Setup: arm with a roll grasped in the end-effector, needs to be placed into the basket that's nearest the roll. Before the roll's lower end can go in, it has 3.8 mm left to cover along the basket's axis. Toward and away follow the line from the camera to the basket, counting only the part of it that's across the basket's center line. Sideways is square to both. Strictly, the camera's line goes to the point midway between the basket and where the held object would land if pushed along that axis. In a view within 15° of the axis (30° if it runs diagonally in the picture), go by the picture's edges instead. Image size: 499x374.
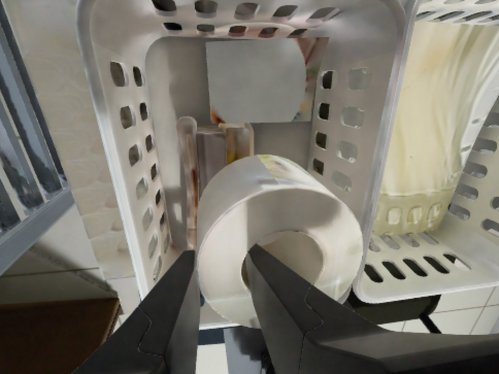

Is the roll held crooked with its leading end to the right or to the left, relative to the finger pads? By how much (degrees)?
0 deg
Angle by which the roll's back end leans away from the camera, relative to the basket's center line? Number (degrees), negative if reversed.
1
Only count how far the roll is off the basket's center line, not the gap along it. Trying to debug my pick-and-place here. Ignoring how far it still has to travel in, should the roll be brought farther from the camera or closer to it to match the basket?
Closer
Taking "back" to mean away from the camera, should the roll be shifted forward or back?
forward
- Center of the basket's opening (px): (254, 201)
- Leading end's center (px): (260, 218)
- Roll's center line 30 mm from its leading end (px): (275, 251)
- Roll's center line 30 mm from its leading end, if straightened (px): (274, 250)
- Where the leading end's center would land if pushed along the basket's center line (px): (259, 215)
